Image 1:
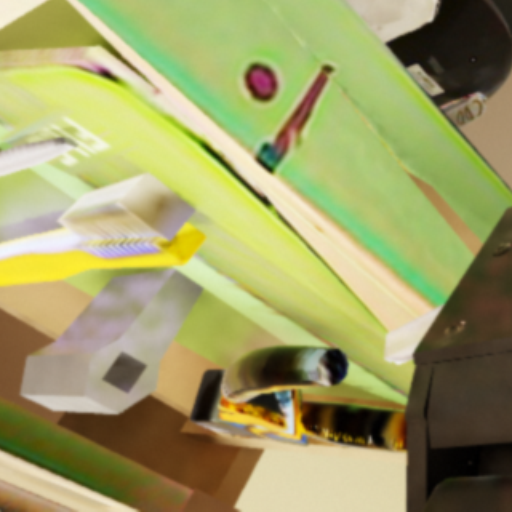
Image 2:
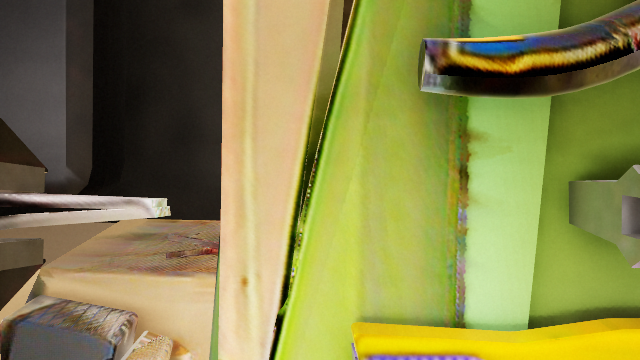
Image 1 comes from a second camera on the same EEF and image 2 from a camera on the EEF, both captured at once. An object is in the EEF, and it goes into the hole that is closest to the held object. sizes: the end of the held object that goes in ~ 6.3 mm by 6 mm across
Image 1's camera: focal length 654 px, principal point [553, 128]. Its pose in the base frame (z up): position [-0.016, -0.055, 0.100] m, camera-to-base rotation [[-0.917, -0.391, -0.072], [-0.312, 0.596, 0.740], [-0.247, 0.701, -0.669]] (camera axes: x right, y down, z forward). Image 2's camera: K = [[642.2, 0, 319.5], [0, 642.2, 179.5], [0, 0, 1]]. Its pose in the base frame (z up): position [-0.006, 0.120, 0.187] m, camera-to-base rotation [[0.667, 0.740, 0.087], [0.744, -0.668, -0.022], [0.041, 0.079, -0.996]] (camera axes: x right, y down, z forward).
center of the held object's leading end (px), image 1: [391, 349]
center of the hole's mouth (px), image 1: [125, 372]
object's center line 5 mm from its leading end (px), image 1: [409, 341]
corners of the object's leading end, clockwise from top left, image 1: [386, 333], [398, 341], [395, 366], [383, 358]
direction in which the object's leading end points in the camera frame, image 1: [-0.84, 0.46, 0.28]
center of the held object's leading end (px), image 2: [162, 207]
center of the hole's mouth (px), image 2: [631, 216]
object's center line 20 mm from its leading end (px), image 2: [85, 210]
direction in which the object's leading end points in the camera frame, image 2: [0.95, -0.04, -0.31]
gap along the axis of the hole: 99.5 mm
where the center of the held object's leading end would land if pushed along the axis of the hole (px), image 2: [616, 196]
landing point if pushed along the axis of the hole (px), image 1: [150, 357]
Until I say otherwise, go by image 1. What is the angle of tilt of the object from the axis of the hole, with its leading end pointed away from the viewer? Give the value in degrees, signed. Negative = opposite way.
-8
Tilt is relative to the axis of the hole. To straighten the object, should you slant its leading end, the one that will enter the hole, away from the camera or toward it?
away
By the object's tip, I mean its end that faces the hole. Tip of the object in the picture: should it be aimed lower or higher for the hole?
higher
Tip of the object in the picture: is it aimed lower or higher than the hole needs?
lower
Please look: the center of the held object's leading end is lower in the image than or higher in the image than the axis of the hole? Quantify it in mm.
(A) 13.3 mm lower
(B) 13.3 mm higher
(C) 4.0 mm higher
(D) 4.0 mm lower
C
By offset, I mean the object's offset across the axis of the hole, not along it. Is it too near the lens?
No
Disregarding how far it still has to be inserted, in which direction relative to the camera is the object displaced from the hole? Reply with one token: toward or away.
away
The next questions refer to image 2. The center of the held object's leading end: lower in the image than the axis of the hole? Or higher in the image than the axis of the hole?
higher
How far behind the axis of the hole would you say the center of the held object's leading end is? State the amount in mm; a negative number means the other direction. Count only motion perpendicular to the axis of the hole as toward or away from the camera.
6.0
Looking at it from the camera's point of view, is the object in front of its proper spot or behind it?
behind
